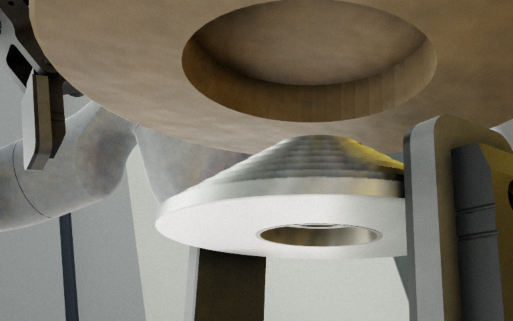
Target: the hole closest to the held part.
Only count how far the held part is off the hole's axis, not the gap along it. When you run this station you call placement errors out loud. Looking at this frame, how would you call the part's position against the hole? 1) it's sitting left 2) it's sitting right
2

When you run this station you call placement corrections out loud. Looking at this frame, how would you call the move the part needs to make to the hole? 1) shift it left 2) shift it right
1

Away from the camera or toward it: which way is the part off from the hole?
away

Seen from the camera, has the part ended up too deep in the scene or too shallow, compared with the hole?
Too deep

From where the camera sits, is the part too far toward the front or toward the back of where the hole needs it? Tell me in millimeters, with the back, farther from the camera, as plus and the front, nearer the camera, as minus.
+3 mm
